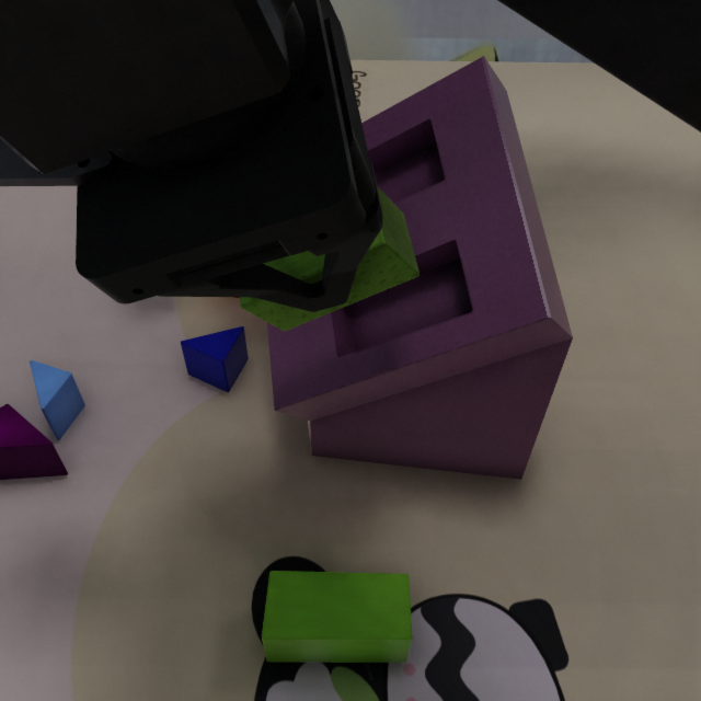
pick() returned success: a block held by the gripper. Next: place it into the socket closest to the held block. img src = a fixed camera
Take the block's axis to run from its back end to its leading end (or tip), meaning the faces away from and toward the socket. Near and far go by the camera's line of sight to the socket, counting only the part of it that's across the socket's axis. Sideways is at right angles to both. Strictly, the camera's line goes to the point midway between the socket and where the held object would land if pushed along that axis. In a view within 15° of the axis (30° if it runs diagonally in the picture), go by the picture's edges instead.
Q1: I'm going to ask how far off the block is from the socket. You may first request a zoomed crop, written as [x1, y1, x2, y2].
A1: [180, 80, 540, 440]
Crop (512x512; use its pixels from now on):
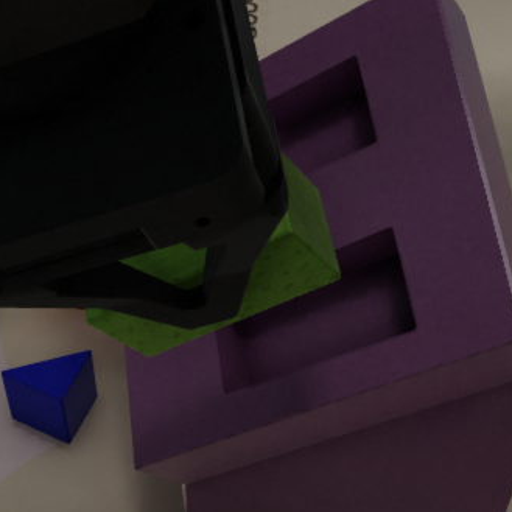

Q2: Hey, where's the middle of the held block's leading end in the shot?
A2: (232, 277)

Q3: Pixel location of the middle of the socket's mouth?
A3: (306, 314)

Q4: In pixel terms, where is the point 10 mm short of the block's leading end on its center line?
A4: (212, 263)

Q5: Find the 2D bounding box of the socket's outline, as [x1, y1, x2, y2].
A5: [211, 224, 416, 398]

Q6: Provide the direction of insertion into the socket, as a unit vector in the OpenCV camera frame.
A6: [0.55, 0.25, 0.80]

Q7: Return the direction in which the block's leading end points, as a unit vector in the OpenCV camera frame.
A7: [0.50, 0.30, 0.81]

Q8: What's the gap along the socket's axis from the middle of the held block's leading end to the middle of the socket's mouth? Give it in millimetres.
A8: 40.7 mm

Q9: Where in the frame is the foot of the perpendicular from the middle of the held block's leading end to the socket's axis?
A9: (232, 268)

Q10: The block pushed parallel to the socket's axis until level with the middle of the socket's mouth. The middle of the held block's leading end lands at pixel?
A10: (306, 323)

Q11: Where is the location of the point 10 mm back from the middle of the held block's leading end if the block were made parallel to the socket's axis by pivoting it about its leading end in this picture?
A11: (211, 264)

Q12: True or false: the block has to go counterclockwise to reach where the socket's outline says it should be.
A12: False.

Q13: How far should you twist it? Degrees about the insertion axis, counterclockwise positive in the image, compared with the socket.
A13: -3

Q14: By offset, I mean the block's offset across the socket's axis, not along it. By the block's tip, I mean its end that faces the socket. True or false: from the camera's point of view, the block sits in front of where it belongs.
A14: True

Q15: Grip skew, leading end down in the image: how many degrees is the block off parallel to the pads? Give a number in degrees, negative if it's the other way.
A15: 0

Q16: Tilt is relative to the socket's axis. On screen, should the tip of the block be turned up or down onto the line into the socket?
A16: up

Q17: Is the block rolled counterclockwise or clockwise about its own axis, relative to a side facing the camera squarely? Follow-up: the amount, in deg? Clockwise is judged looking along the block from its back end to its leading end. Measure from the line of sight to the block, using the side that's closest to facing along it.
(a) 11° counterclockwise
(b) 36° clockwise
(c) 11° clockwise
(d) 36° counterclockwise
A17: b

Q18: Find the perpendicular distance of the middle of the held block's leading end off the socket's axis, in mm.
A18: 2.9
